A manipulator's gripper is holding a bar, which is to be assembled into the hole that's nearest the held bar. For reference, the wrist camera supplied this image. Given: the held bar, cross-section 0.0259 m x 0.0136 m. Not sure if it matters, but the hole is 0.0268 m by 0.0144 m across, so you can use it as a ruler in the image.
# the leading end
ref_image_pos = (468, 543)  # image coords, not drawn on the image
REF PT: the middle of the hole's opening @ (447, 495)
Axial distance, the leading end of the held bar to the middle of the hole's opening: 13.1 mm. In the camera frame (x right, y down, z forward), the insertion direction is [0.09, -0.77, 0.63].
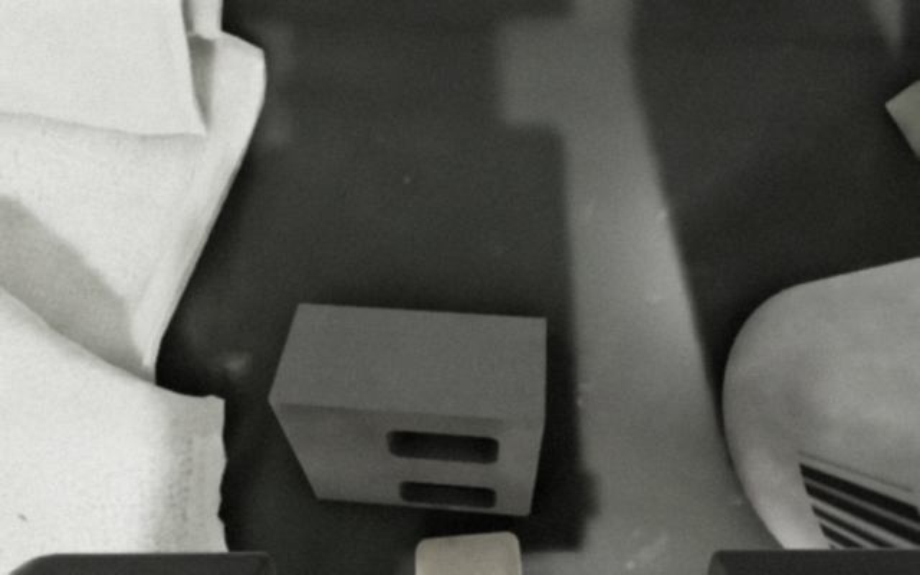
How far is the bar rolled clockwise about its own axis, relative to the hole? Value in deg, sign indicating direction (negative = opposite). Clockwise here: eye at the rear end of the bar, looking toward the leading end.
-5
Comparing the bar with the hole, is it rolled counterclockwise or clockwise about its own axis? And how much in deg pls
Counterclockwise, 5 deg
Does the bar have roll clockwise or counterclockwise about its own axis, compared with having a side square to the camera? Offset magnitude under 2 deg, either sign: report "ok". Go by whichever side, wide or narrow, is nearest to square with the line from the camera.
Counterclockwise
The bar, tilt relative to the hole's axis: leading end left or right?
Left
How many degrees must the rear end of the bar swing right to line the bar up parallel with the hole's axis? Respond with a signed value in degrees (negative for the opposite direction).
-8
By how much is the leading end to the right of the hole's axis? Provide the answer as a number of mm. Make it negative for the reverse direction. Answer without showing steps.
7
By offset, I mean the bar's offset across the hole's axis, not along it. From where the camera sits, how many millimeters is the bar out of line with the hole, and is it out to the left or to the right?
7 mm, to the right
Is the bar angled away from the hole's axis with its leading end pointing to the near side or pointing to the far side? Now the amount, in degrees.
Far side, 9 deg
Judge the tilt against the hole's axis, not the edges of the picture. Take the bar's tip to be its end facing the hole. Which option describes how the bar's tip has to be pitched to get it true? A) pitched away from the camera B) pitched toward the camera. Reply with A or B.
B
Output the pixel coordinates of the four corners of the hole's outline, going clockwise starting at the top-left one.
(396, 480), (496, 488), (495, 509), (401, 501)
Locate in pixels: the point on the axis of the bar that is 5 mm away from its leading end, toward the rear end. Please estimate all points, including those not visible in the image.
(469, 562)
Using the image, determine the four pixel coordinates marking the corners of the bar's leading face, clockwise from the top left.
(416, 536), (514, 526), (517, 549), (424, 558)
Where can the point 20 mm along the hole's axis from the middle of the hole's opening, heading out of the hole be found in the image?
(439, 572)
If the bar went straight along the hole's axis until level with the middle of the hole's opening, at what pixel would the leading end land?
(472, 493)
